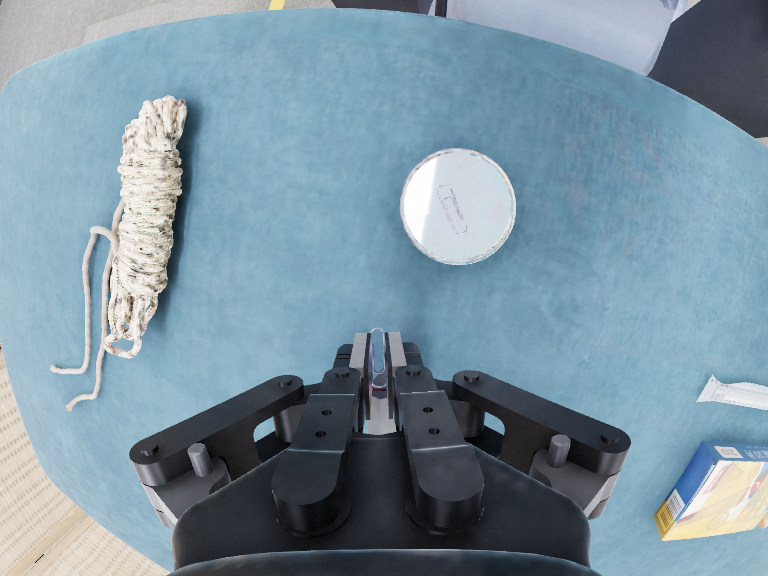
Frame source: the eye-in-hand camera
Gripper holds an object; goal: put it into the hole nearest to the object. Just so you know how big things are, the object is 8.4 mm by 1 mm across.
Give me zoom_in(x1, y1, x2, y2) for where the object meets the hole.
zoom_in(340, 310, 440, 410)
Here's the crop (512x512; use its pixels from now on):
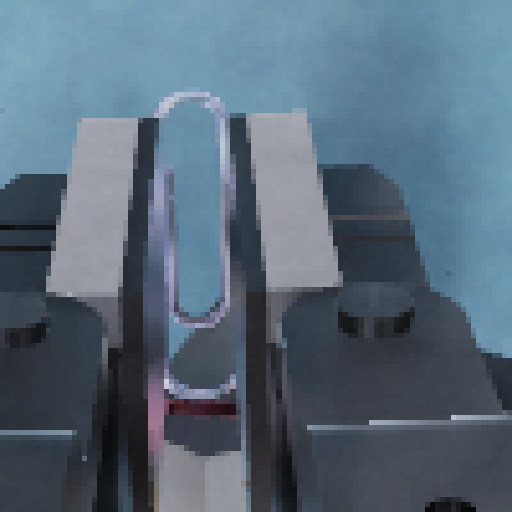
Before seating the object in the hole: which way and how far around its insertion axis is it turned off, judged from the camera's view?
counterclockwise 26°
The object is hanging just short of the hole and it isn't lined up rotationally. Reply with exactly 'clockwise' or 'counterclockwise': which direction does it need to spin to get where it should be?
clockwise
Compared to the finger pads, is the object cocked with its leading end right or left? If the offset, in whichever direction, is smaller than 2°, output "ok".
ok
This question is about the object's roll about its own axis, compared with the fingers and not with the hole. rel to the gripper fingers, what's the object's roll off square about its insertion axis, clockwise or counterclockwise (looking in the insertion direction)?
counterclockwise
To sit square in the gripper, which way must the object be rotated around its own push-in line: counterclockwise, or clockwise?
It must be rotated clockwise, by 14 degrees.
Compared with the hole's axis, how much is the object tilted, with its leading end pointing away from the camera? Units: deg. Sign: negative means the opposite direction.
-8
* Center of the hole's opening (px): x=222, y=409
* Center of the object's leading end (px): x=203, y=400
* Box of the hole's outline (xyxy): [166, 400, 278, 418]
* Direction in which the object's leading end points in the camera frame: [0.03, 1.00, 0.09]
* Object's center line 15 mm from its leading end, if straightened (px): x=196, y=249
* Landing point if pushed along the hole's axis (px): x=204, y=411
